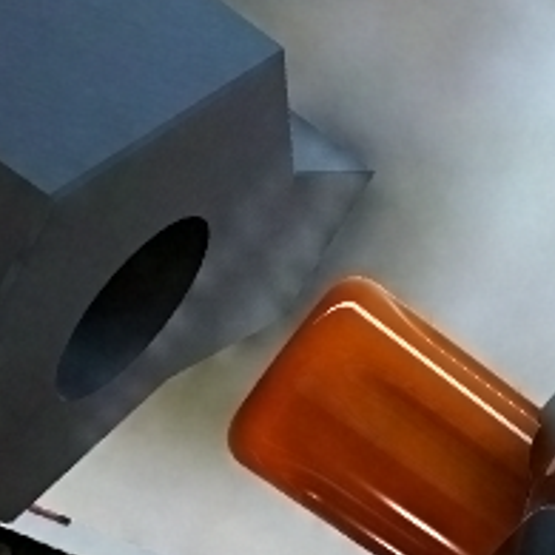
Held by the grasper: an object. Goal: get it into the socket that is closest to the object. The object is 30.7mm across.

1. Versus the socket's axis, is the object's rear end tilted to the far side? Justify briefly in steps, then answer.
If it were straight, the object would be seen about 81° from end-on
It's seen about 88° from end-on
Its rear end leans 88 - 81 = 7° to the far side, so its leading end points to the near side
Answer: yes
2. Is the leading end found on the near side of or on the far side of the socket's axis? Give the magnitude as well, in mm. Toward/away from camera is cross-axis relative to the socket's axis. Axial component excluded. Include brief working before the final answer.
Leading end at (282, 353), socket at (136, 309)
Gap along the axis ≈ 21.6 mm
Pushed straight in, it lands at (148, 258)
Its miss has a component of 22.4 px to the near side
Scale that way ≈ 2.36 px/mm
Offset = 22.4 / 2.36 = 9.5 mm
Answer: near side, 9.5 mm
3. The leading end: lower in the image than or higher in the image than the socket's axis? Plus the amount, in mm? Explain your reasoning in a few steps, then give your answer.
Leading end at (282, 353), socket at (136, 309)
Gap along the axis ≈ 21.6 mm
Pushed straight in, it lands at (148, 258)
Its miss has a component of 48.2 px toward the top of the picture
Scale that way ≈ 7.26 px/mm
Offset = 48.2 / 7.26 = 6.6 mm
Answer: higher, 6.6 mm
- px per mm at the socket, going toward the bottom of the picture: 7.0
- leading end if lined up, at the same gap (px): (262, 397)
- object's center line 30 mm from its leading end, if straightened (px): (461, 480)
